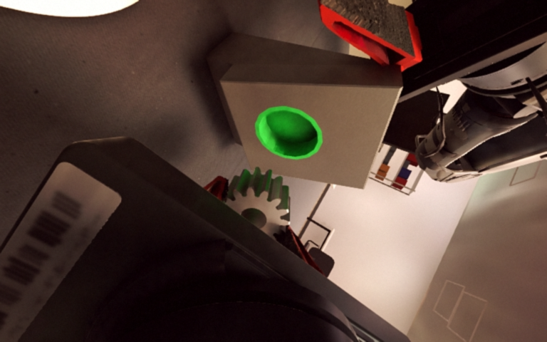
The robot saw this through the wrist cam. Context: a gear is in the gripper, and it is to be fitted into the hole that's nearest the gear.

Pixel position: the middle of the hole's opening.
(287, 135)
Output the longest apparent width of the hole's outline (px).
61
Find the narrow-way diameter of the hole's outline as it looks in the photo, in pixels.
44
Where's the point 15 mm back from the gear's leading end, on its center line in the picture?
(255, 207)
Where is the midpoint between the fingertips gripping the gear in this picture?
(255, 201)
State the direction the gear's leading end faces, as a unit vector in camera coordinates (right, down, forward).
[0.08, -0.46, 0.89]
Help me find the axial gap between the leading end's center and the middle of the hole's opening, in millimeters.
41.4
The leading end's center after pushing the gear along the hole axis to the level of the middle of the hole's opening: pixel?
(276, 151)
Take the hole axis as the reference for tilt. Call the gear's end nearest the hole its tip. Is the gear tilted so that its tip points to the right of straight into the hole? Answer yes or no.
no
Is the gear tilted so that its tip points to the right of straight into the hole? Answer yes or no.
no
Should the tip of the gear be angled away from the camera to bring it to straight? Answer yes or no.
no
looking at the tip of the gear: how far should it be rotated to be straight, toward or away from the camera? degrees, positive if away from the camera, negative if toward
-29°
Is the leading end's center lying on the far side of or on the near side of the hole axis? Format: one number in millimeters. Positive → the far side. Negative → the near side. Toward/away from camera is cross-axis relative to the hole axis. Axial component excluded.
20.3
